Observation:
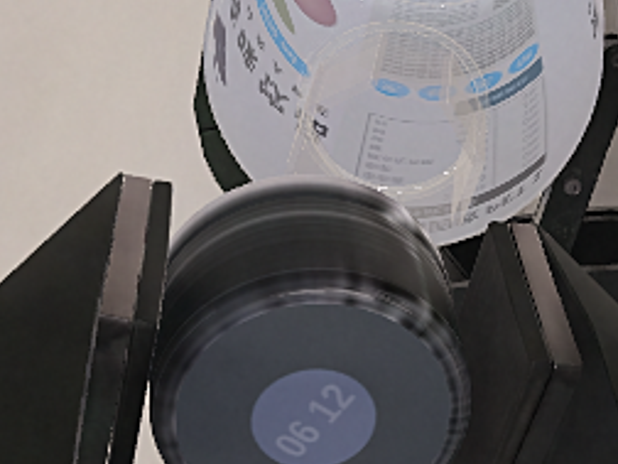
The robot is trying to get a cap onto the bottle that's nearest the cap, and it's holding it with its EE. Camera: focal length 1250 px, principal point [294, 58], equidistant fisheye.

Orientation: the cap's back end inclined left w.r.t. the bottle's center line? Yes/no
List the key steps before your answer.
Leading end at [299, 309]
20 mm back along its center line: [314, 420]
If it were straight, that would be at [266, 427]
The difference has a component of 44.8 px right
At about 10.91 px/mm, that's 44.8 / 10.91 = 4.1 mm
Its back end leans asin(4.1 / 20) = 12° that way, so its leading end points left
So: no
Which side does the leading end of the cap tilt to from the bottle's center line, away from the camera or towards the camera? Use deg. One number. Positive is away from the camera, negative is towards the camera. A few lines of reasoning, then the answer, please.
If it were straight, the cap would be seen about 35° from end-on
It's seen about 31° from end-on
Its back end leans 35 - 31 = 4° towards the camera, so its leading end points away from the camera
So: 4
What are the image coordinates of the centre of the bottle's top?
[383, 170]
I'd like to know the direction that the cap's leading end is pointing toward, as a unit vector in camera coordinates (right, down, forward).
[-0.07, -0.33, 0.94]
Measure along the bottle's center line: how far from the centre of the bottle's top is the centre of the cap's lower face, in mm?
36.1 mm
